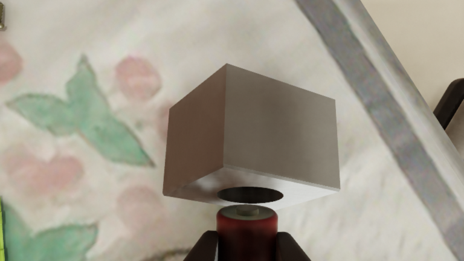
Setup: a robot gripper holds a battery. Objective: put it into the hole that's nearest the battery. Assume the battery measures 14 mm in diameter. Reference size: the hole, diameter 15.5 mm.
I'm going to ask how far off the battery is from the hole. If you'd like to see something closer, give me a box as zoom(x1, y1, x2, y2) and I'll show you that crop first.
zoom(160, 131, 290, 261)
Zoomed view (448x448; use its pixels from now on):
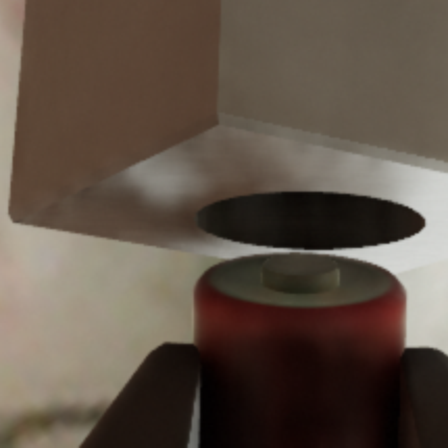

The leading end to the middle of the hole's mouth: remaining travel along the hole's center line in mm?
3.0 mm

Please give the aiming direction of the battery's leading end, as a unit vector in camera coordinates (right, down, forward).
[0.02, -0.99, -0.12]

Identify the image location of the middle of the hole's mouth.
(309,222)

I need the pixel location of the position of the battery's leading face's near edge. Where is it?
(299,292)

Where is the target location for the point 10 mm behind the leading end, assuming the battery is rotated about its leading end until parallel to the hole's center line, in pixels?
(298,417)

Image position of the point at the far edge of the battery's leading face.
(301,234)

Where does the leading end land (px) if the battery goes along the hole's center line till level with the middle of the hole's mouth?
(301,216)

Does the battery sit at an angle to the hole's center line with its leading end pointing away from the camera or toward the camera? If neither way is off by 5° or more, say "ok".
Toward

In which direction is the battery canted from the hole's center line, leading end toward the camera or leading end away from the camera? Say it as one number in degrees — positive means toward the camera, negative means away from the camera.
29

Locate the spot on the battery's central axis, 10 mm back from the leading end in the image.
(297,408)

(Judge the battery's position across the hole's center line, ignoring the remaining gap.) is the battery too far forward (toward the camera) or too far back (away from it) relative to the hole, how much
too far forward, 1.5 mm

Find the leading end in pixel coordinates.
(300,261)

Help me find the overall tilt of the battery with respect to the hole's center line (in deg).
29°
